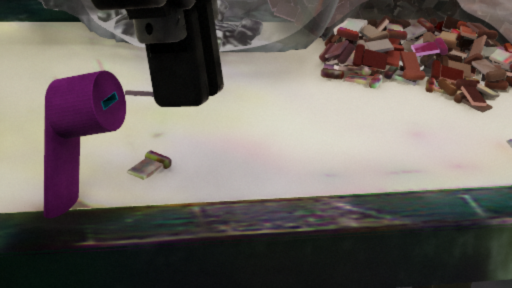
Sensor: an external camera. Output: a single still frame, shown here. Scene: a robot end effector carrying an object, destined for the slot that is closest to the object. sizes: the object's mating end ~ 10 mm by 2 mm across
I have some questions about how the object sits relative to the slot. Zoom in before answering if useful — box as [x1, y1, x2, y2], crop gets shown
[90, 40, 190, 140]
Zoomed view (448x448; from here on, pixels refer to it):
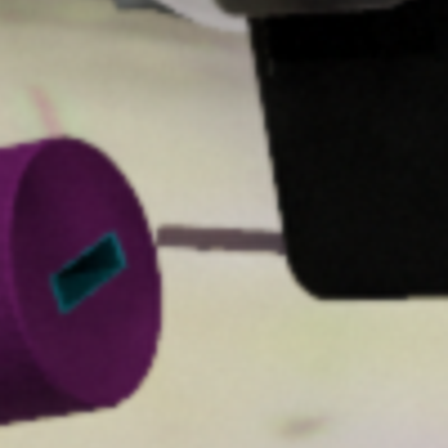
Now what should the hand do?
Swing the object's back end 11° toward the top of the picture, pivoting on its leading end. Roll it 24° anticlockwise, as seen from its back end. Move the object 1.5 mm toward the bottom of the picture and 4.7 mm toward the viewer. Then guide it straight in.
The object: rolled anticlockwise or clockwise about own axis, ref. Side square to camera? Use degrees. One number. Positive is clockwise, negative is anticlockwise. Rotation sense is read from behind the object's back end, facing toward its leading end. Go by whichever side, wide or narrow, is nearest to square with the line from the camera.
2
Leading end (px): (184, 238)
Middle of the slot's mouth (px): (88, 271)
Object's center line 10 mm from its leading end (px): (281, 244)
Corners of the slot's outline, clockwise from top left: (53, 277), (111, 234), (122, 266), (65, 310)
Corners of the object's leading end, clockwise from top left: (157, 224), (211, 231), (210, 252), (156, 246)
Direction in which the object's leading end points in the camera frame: [-0.92, -0.07, 0.38]
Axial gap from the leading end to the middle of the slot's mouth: 7.7 mm
